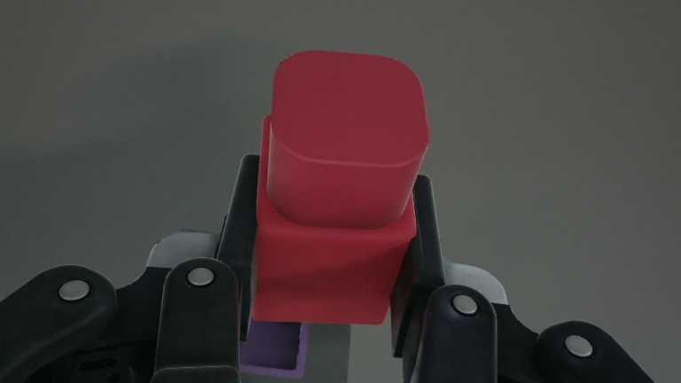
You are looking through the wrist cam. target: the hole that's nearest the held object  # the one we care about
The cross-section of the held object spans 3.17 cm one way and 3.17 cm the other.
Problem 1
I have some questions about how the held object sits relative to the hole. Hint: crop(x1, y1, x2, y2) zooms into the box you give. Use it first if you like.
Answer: crop(120, 13, 490, 383)
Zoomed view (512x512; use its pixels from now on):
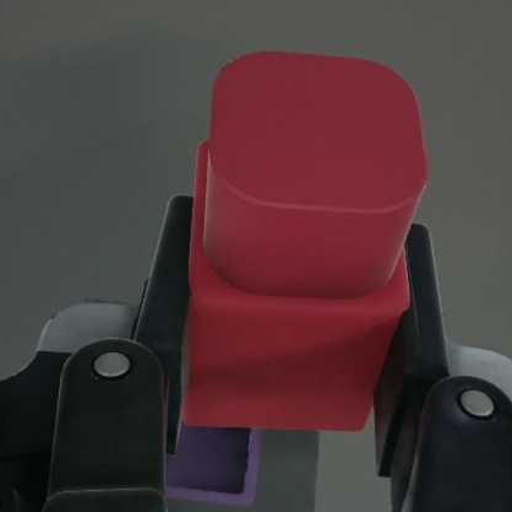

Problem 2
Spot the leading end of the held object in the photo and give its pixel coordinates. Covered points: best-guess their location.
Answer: (274, 348)

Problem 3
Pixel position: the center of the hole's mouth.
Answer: (175, 410)

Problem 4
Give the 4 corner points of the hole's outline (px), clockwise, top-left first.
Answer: (113, 333), (261, 351), (243, 495), (78, 475)

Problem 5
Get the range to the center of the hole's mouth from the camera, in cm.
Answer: 19.0 cm

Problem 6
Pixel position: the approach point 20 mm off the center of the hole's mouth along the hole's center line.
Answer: (175, 364)

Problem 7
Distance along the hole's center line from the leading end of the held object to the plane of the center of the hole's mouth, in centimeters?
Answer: 3.27 cm

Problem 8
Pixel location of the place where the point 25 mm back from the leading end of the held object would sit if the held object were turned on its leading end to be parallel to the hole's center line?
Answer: (288, 270)

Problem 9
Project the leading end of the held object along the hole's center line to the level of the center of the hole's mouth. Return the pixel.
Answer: (260, 425)

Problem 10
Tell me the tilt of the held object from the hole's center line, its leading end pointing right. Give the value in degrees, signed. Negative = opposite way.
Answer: -1

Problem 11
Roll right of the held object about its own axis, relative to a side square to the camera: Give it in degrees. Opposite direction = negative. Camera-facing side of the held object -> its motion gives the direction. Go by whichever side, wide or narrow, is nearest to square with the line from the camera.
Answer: 10

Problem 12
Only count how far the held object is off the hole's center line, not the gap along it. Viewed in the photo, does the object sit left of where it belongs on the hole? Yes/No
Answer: No

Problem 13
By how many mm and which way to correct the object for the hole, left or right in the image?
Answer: 18.3 mm left

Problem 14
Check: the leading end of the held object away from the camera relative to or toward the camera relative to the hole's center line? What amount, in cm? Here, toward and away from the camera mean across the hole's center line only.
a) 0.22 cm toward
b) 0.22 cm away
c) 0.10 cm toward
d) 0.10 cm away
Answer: a

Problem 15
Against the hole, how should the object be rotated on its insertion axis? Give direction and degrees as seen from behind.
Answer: Clockwise 5°

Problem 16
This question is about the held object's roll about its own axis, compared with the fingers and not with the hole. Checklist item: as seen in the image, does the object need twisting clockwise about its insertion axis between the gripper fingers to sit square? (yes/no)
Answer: Yes

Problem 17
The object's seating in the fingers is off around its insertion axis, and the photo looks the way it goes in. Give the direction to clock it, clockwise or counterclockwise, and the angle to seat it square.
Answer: clockwise, 5°

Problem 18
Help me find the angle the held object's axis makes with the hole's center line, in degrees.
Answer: 1

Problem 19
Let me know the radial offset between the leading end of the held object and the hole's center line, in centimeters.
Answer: 1.85
